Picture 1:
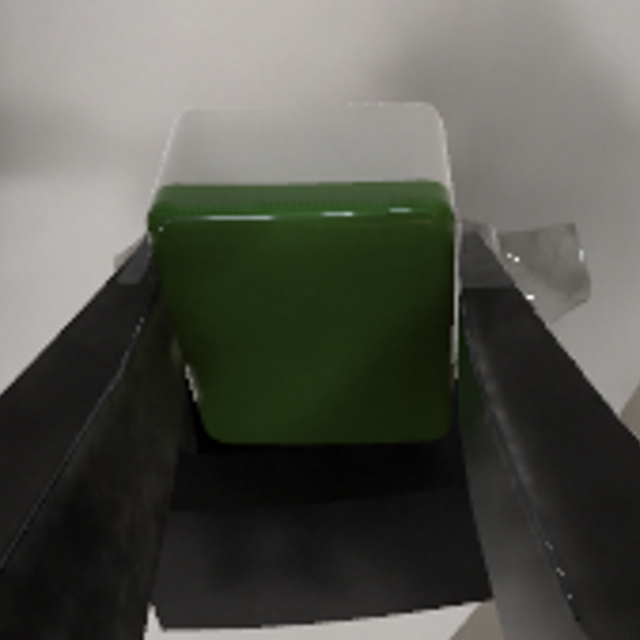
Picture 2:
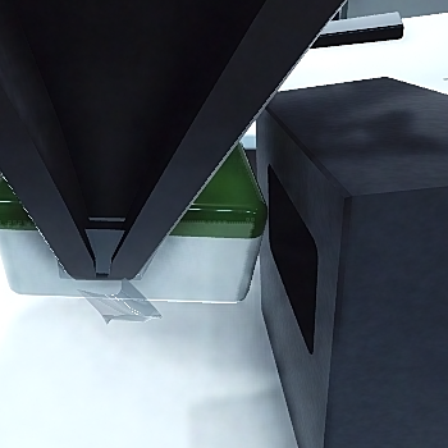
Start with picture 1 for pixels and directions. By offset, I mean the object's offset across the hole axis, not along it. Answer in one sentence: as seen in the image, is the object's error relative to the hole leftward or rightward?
Its error is rightward.
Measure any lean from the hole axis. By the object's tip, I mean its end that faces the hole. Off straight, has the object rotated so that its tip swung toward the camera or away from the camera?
Away from the camera
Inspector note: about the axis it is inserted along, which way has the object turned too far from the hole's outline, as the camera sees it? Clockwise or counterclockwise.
clockwise
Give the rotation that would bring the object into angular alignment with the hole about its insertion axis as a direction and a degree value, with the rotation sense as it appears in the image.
anticlockwise 8 deg
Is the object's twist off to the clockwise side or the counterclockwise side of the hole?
clockwise
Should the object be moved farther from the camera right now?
Yes
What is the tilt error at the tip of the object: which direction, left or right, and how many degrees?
Right, 2°
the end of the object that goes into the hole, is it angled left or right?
right
